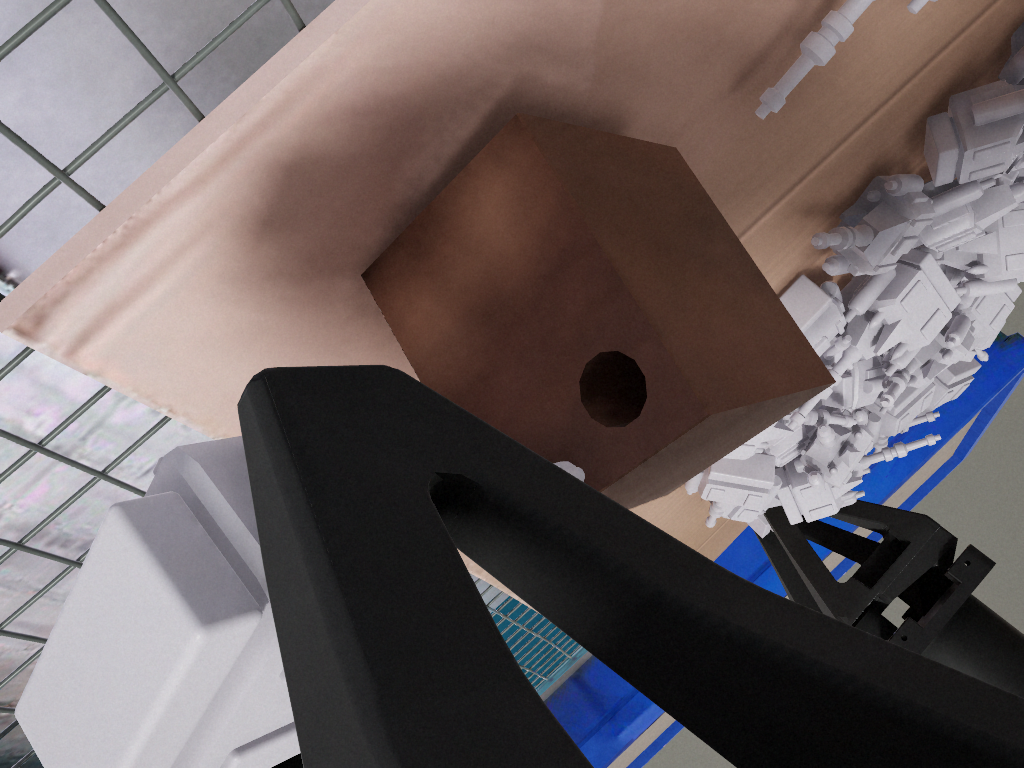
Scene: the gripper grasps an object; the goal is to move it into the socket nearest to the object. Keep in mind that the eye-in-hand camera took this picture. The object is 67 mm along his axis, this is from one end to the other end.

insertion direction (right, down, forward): [0.58, -0.09, 0.81]
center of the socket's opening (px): (612, 389)

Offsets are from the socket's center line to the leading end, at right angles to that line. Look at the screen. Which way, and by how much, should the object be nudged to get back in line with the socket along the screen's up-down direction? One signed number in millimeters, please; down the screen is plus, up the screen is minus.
-9.5 mm

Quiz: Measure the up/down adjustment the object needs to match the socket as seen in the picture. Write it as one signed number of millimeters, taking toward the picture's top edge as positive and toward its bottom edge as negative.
+9.5 mm
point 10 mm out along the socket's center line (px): (571, 396)
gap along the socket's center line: 10.7 mm

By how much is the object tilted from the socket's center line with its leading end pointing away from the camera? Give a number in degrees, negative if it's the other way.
-1.3

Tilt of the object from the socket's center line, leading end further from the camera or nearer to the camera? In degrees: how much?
nearer, 1.3°
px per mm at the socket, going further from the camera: 6.7
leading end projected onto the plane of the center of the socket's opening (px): (620, 462)
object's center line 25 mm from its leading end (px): (446, 514)
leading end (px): (577, 475)
